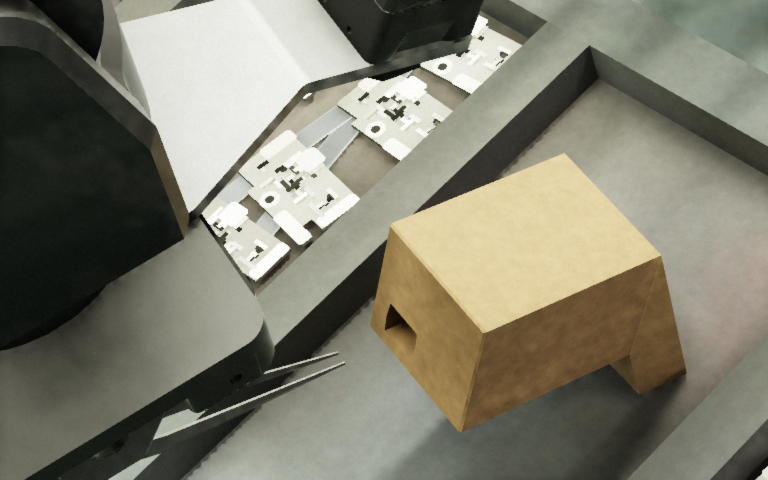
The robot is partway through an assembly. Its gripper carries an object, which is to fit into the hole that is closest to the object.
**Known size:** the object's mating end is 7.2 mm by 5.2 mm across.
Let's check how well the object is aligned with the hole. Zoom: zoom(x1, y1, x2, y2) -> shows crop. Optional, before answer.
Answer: zoom(230, 160, 520, 450)
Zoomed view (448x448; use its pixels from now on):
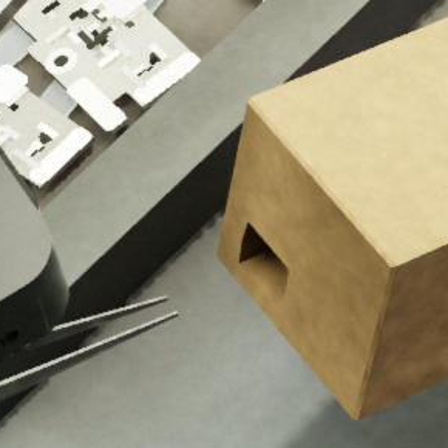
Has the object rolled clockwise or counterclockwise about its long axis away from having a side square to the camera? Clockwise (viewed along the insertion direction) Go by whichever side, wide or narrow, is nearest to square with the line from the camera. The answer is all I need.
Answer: Counterclockwise
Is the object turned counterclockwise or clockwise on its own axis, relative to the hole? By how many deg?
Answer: Clockwise, 9°
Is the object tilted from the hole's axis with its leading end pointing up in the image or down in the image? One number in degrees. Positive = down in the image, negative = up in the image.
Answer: 2
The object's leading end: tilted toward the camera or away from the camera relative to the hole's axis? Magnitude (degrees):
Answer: Away, 1°
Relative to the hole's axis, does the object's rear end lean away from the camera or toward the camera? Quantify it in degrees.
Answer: Toward, 1°
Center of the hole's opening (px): (263, 266)
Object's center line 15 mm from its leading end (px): (87, 337)
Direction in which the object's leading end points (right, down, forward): [0.82, -0.29, 0.49]
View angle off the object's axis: 63°
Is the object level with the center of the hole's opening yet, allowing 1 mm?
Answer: No
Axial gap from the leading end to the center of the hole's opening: 17.0 mm
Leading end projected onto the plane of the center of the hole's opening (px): (263, 266)
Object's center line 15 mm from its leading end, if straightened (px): (88, 341)
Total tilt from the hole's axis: 3°
